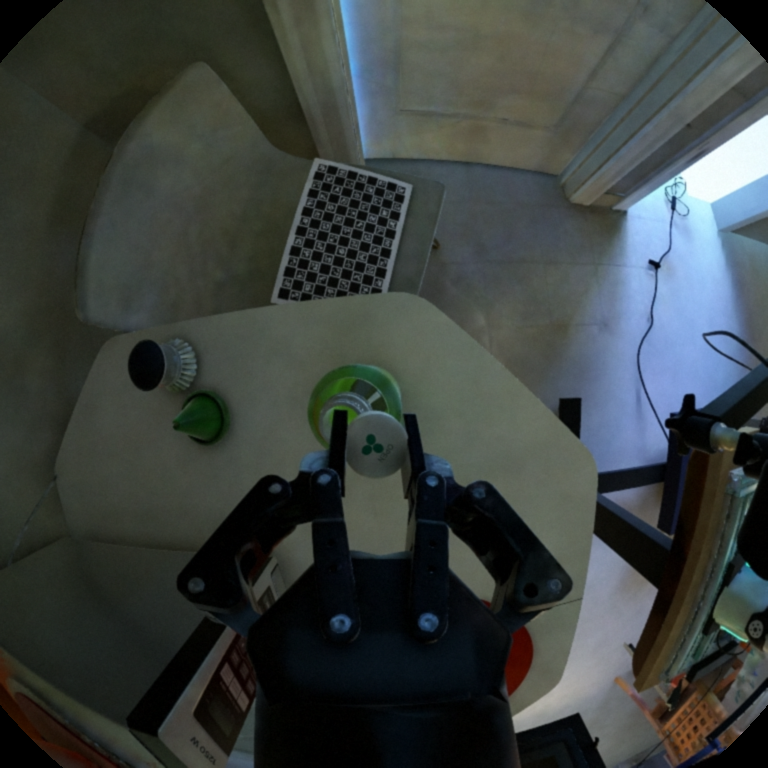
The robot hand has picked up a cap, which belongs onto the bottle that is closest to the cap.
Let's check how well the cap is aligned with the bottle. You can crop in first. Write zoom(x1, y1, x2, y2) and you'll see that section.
zoom(290, 330, 510, 550)
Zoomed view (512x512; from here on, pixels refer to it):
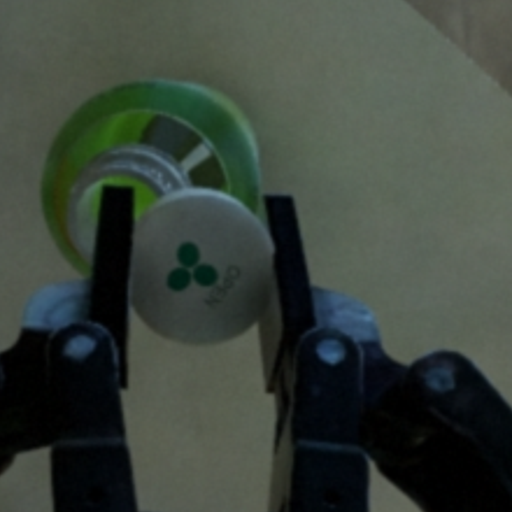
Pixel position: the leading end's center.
[196, 258]
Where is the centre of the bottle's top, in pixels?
[119, 221]
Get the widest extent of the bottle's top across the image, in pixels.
110 px
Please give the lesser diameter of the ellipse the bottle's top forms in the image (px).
106 px
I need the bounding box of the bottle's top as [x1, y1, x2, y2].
[66, 167, 173, 274]
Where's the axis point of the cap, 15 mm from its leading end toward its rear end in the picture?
[200, 271]
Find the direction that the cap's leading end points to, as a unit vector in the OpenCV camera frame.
[-0.09, 0.00, 1.00]
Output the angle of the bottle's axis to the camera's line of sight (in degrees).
12.9°
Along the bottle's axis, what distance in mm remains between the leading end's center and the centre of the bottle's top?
Hard to tell from nearly end-on: roughly 2 to 21 mm. A look from the side would help.
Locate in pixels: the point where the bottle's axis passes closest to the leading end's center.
[110, 230]
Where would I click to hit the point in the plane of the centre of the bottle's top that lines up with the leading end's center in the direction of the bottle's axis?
[199, 247]
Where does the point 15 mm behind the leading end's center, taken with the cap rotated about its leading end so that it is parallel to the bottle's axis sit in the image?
[191, 273]
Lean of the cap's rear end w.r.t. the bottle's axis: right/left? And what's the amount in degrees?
right, 6.9°
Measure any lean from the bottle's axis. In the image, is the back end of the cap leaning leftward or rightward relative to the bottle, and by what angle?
Rightward, 6.9°
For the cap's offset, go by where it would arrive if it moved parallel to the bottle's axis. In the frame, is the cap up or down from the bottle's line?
It's down from the line in the frame.
